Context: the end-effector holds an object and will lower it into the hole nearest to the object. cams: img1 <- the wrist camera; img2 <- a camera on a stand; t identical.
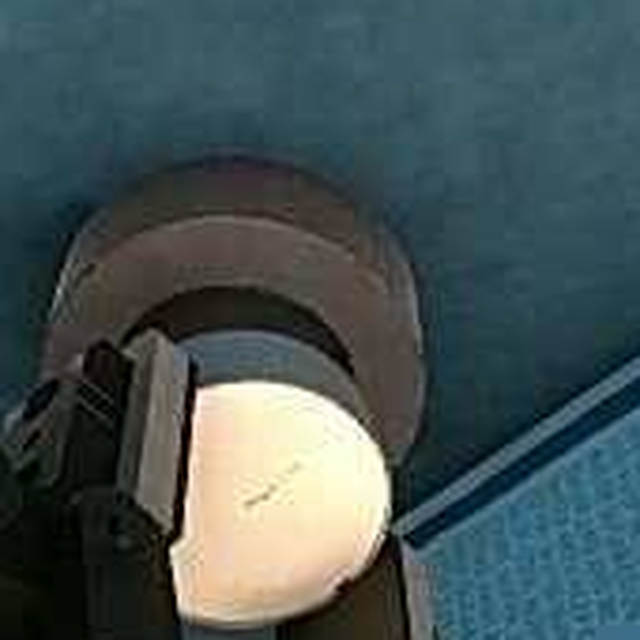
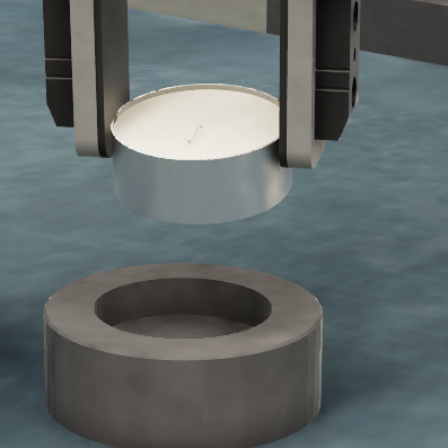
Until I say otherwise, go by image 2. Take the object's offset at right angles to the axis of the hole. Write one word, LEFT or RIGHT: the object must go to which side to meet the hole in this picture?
LEFT
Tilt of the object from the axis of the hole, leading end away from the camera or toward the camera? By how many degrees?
Away, 10.0 degrees
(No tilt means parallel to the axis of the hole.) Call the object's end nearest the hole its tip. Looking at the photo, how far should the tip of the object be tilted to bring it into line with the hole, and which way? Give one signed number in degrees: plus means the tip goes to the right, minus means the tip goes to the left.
-2.4°
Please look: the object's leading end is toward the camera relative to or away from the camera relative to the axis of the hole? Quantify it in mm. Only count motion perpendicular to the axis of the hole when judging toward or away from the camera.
Toward, 10.7 mm
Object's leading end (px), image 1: (238, 453)
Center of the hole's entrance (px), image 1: (233, 393)
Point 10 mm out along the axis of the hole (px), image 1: (230, 428)
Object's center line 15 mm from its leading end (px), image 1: (248, 510)
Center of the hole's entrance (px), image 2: (182, 307)
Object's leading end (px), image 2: (203, 184)
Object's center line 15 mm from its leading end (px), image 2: (200, 120)
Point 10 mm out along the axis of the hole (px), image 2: (182, 264)
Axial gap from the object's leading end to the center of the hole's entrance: 31.7 mm
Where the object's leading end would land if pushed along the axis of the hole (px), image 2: (202, 323)
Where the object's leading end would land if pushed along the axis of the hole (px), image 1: (247, 333)
